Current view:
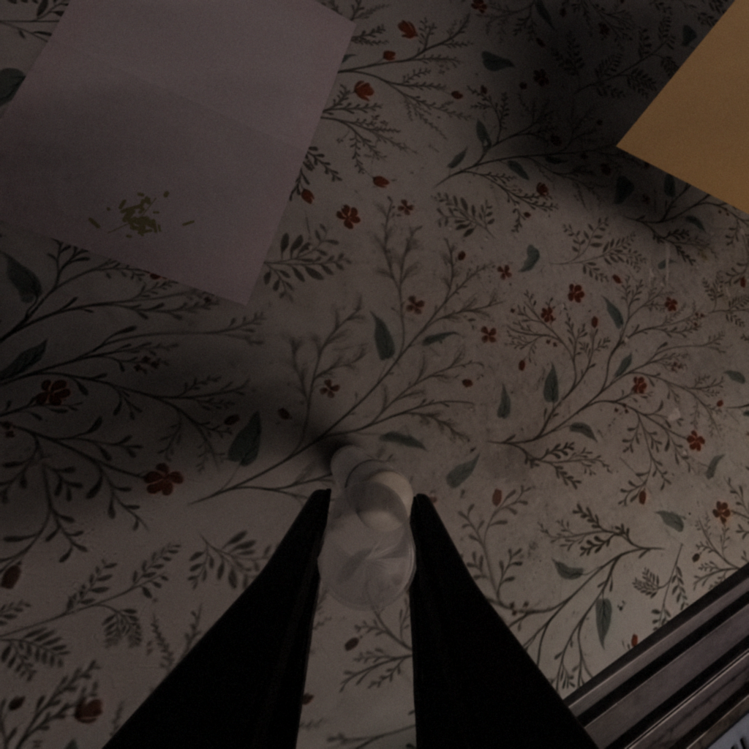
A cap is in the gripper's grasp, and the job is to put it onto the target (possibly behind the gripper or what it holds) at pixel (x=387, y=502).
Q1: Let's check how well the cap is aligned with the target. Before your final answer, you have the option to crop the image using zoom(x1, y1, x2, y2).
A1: zoom(250, 450, 410, 610)
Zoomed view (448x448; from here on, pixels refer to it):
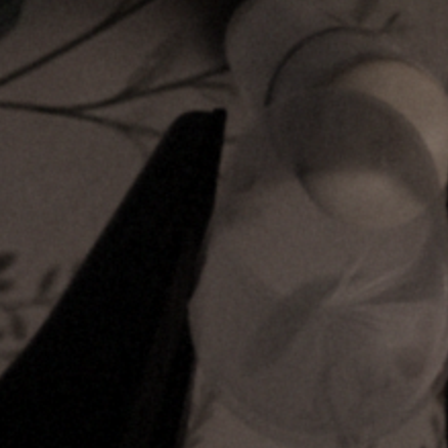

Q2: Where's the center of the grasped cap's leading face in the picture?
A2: [329, 199]

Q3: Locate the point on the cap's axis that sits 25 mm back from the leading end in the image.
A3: [327, 310]

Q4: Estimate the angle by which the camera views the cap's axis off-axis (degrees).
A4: 21°

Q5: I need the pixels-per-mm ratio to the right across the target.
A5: 7.2

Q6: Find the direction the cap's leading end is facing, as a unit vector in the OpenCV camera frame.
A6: [-0.01, 0.05, 1.00]

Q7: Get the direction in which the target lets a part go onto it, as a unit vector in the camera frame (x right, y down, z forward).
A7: [-0.23, 0.12, 0.97]

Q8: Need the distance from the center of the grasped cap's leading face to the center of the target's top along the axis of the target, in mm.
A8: 12.5 mm

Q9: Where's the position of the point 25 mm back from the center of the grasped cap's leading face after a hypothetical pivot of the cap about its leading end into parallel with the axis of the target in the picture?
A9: [387, 288]

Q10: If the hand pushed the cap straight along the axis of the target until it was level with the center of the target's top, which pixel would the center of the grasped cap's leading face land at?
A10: [309, 168]

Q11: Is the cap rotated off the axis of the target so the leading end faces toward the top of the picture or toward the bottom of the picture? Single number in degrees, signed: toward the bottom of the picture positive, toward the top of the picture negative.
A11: -4

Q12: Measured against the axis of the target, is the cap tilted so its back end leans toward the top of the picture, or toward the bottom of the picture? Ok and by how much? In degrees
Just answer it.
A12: Down, 4°

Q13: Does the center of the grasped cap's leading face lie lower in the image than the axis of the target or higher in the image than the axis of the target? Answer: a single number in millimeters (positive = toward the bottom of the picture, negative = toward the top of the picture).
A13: 2.0

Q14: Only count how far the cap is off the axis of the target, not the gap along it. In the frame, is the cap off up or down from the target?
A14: down

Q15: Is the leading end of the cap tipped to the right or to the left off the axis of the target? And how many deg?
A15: Right, 13°
